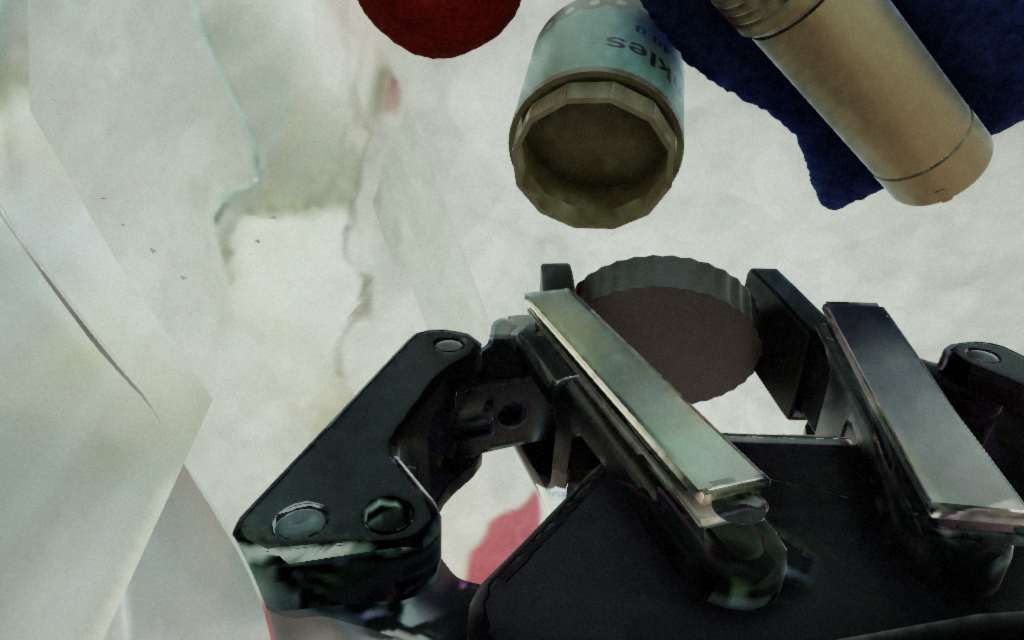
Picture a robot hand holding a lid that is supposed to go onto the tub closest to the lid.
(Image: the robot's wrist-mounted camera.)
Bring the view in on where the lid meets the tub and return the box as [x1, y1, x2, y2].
[410, 0, 890, 480]
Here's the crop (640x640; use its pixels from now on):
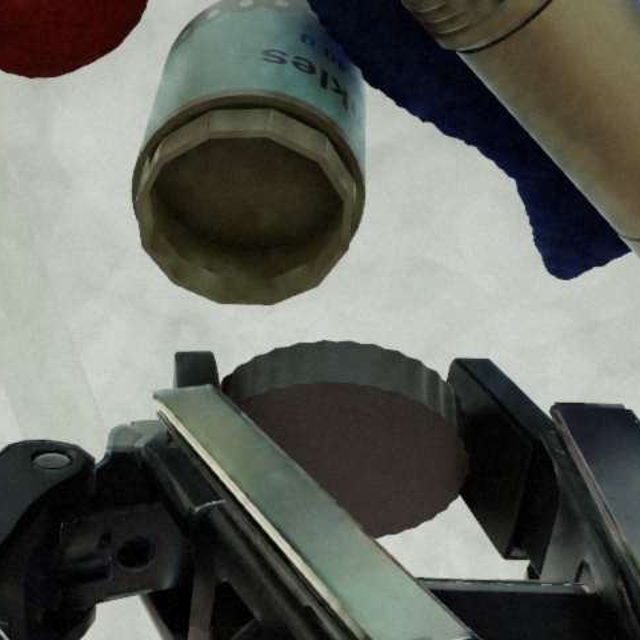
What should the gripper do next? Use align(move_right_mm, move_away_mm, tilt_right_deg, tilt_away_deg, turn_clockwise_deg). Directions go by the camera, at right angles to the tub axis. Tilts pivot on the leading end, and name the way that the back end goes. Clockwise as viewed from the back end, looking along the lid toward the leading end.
align(-20.4, -23.8, 0, 0, 0)
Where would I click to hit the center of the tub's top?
[242, 226]
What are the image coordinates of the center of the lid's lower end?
[331, 430]
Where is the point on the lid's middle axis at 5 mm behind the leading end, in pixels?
[330, 450]
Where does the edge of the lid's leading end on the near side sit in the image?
[346, 339]
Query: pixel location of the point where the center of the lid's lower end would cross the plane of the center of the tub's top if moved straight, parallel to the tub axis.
[335, 322]
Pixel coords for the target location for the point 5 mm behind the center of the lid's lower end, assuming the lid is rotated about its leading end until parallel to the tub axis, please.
[330, 450]
